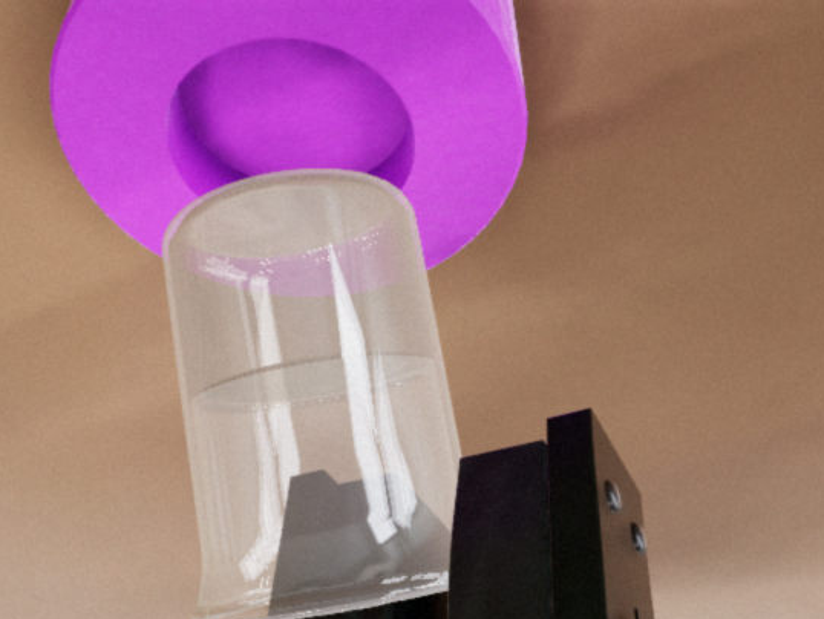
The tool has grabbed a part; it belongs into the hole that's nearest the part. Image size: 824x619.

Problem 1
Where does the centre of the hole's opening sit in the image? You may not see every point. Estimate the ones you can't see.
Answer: (291, 148)

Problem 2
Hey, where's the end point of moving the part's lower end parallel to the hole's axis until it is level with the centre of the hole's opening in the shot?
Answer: (292, 158)

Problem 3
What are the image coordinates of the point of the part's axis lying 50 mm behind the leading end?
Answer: (347, 592)

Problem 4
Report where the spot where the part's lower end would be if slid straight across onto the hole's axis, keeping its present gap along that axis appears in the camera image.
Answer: (284, 203)

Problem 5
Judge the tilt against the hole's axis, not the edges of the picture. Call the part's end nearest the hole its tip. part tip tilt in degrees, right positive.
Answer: -15

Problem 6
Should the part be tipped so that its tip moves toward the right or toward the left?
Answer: Its tip should move toward the right.

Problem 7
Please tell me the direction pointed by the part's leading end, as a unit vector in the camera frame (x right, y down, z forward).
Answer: [-0.17, -0.97, 0.19]

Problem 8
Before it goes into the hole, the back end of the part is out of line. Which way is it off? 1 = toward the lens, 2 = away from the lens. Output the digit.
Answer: 2

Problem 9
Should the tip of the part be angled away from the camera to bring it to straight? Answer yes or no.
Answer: yes

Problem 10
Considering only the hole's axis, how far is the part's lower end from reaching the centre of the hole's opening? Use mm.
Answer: 11.1 mm

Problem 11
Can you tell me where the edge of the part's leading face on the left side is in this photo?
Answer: (165, 227)

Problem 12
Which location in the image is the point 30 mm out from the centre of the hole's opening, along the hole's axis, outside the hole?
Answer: (272, 314)

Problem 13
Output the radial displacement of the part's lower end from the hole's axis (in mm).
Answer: 1.9 mm
